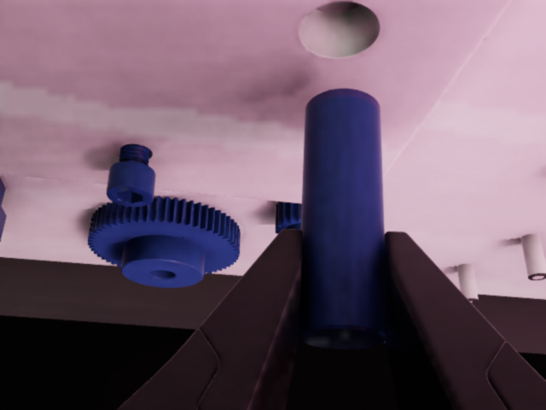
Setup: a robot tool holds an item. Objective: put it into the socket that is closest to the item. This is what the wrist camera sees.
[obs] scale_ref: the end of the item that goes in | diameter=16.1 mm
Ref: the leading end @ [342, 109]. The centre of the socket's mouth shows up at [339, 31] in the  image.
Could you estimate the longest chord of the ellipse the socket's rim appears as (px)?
80 px
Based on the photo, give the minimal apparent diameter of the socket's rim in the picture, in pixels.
56 px
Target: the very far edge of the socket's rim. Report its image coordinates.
[340, 58]
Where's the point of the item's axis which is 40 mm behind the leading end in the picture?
[343, 288]
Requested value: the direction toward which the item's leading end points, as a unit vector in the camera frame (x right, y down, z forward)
[0.05, -0.90, 0.44]
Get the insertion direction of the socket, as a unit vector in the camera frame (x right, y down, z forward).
[0.02, -0.89, 0.45]
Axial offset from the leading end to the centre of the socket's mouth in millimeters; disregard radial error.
14.0 mm
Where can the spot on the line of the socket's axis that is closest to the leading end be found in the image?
[341, 84]
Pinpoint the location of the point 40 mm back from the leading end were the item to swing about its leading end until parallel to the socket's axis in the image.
[350, 288]
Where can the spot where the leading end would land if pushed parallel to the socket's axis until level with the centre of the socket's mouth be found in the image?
[340, 58]
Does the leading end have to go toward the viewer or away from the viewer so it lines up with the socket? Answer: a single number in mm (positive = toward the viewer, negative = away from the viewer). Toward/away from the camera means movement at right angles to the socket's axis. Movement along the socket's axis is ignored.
8.5
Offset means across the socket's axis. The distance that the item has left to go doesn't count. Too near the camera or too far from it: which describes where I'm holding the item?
Too far from it.
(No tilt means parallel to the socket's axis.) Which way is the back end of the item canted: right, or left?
It's canted left.
